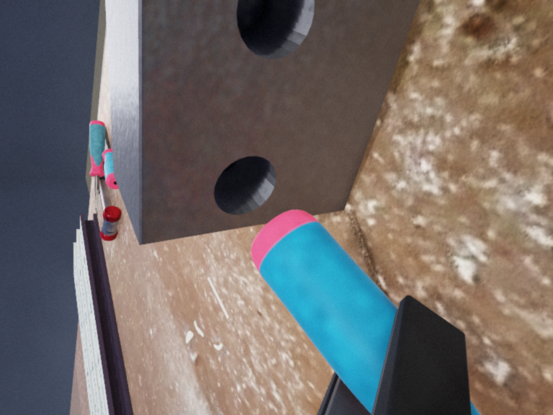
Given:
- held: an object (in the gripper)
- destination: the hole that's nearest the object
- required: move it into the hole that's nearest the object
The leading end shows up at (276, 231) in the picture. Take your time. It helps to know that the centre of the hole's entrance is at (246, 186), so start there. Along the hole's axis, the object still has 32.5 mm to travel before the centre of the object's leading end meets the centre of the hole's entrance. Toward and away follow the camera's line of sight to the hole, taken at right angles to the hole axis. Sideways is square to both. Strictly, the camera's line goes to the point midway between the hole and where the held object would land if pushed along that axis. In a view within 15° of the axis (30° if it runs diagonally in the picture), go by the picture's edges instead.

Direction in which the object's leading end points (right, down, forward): [-0.58, -0.67, 0.46]
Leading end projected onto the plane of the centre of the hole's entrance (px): (243, 190)
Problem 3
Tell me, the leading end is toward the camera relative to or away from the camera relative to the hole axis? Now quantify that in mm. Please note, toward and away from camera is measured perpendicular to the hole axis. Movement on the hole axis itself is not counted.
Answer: Away, 1 mm
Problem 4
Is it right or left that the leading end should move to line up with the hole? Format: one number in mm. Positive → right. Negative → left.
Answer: +2
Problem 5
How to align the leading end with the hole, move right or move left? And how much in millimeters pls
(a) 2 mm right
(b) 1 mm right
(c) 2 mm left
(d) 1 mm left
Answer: a
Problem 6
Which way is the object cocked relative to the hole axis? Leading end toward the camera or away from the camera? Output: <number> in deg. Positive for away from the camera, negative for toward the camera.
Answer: -15
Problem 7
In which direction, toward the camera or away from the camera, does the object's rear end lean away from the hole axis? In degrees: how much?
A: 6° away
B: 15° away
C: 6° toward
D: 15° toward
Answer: B
